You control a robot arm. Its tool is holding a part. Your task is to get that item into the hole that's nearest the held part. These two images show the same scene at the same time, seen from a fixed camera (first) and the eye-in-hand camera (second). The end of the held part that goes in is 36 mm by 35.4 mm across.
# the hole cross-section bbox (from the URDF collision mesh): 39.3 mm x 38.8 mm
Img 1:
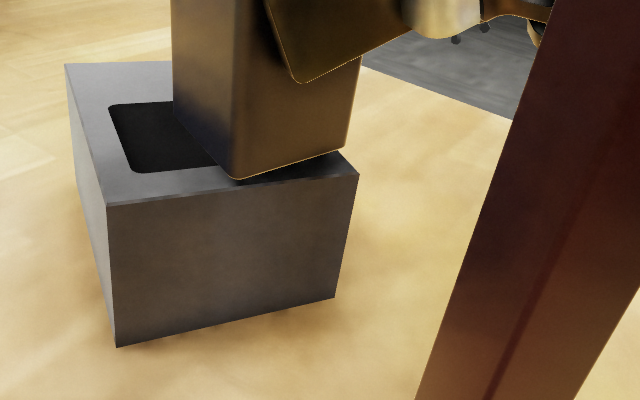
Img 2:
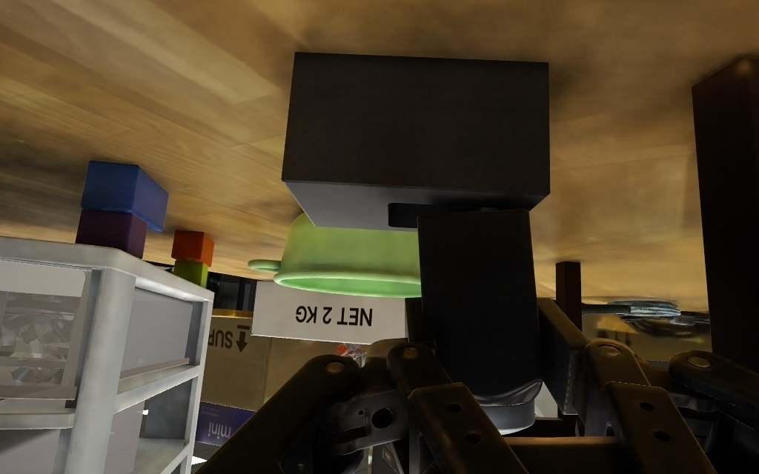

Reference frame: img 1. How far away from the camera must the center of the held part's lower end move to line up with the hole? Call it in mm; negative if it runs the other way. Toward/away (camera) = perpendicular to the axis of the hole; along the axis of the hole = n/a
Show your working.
Img 1: leading end at (259, 129), hole at (191, 130)
Img 2: leading end at (472, 221), hole at (438, 218)
Let g be the gap along the axis, d the offset away from img 1's camera, and s the offset to the right in img 1
s ≈ 18.3 mm
In img 1 it looks 1.0 mm out along the axis: 0.89 g + 0.46 d - 0.03 s = 1.0
In img 2 it looks 11.9 mm across the axis (right is positive): -0.91 d + 0.42 s = 11.9
Solving: g = 4.1 mm, d = -4.6 mm
So: 4.6
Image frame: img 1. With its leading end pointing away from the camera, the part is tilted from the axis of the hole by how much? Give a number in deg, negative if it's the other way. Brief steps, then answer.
If it were straight, the part would be seen about 63° from end-on
It's seen about 58° from end-on
Its tail end leans 63 - 58 = 5° towards the camera, so its leading end points away from the camera
So: 5
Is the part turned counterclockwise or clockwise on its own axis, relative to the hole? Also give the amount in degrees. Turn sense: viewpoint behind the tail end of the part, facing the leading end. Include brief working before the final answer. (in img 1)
Across its leading end, its midline runs from (199, 145) to (312, 115)
Matched to the hole, that would run from (194, 138) to (318, 121)
So it's rolled about 11° counterclockwise
So: Counterclockwise, 11 degrees
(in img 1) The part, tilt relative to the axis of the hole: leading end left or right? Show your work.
Leading end at (259, 129)
20 mm back along its center line: (263, 61)
If it were straight, that would be at (265, 59)
The difference has a component of 2.4 px left
At about 4.0 px/mm, that's 2.4 / 4.0 = 0.6 mm
Its tail end leans asin(0.6 / 20) = 2° that way, so its leading end points right
So: Right
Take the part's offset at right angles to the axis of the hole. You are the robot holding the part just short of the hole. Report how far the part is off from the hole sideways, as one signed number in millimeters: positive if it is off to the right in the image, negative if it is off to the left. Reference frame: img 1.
+18.3 mm
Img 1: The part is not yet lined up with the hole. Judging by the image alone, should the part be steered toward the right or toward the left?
Toward the left
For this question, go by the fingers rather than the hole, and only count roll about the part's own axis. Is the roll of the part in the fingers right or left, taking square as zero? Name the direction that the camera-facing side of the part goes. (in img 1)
Right
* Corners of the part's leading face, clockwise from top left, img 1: (169, 112), (279, 88), (350, 147), (233, 183)
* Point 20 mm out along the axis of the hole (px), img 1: (192, 61)
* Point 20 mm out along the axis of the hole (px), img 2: (436, 269)
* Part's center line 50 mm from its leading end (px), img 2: (479, 366)
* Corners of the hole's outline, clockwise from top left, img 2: (387, 202), (501, 208), (480, 231), (388, 226)
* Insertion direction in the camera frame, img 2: [0.06, -0.98, 0.20]
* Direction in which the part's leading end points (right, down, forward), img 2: [-0.02, -0.99, 0.14]
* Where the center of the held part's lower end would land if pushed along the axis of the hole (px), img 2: (472, 209)
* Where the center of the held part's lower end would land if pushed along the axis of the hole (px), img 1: (257, 143)
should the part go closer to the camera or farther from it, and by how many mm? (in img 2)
farther from the camera, 14.2 mm
